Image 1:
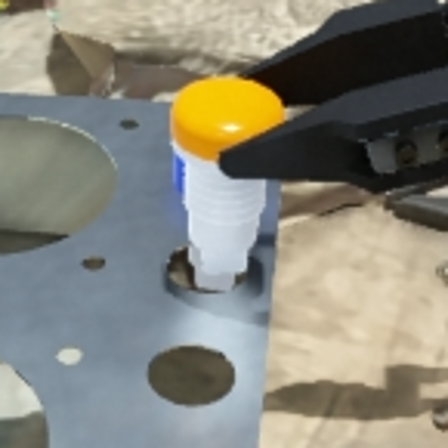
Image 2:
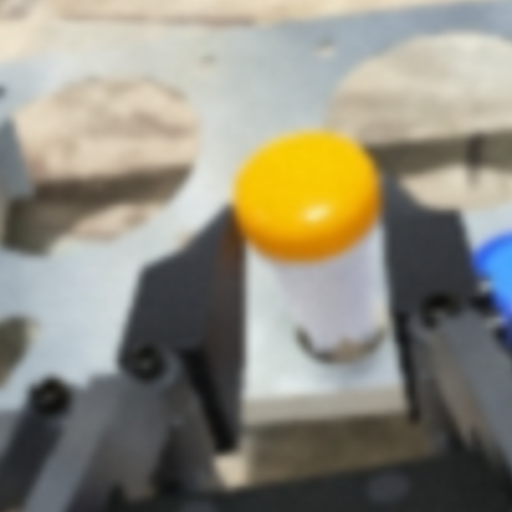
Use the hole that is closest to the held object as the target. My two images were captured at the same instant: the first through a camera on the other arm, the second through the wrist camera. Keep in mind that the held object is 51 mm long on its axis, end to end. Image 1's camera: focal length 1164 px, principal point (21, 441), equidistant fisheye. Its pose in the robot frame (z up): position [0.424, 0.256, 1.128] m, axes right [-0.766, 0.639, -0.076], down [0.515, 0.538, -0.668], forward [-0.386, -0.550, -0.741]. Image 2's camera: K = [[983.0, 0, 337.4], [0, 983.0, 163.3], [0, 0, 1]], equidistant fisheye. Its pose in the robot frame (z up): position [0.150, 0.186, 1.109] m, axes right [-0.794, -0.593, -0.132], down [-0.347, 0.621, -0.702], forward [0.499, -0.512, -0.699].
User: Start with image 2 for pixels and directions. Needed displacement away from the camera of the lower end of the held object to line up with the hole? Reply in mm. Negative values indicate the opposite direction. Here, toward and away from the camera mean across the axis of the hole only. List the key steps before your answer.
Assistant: Image 2: lower end at (341, 329), hole at (342, 324)
Image 1: lower end at (221, 259), hole at (207, 266)
Let g be the gap along the axis, d the offset away from image 2's camera, and s the offset to the right in image 2
s ≈ -0.5 mm
In image 2 it looks -1.1 mm out along the axis: 0.59 g + 0.8 d = -1.1
In image 1 it looks 2.1 mm out along the axis: 0.77 g - 0.05 d + 0.63 s = 2.1
Solving: g = 2.9 mm, d = -3.5 mm
=> 3.5
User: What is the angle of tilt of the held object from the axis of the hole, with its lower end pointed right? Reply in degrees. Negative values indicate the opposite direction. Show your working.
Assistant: Lower end at (341, 329)
50 mm back along its center line: (300, 173)
If it were straight, that would be at (305, 171)
The difference has a component of 5.3 px left
At about 5.47 px/mm, that's 5.3 / 5.47 = 1.0 mm
Its upper end leans asin(1.0 / 50) = 1° that way, so its lower end points right
=> 1
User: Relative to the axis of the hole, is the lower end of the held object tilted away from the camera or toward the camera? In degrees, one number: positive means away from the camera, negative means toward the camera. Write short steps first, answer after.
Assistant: Lower end at (341, 329)
50 mm back along its center line: (300, 173)
If it were straight, that would be at (305, 171)
The difference has a component of 0.2 px toward the camera
At about 3.83 px/mm, that's 0.2 / 3.83 = 0.1 mm
Its upper end leans asin(0.1 / 50) = 0° that way
=> 0
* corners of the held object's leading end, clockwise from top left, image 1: (197, 243), (239, 242), (246, 275), (202, 277)
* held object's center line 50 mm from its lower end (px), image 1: (228, 99)
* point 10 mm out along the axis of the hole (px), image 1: (208, 237)
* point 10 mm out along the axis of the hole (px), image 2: (336, 297)
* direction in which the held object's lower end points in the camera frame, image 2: [0.15, 0.70, 0.70]
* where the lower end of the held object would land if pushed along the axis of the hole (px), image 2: (343, 337)
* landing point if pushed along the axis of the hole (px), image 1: (220, 267)
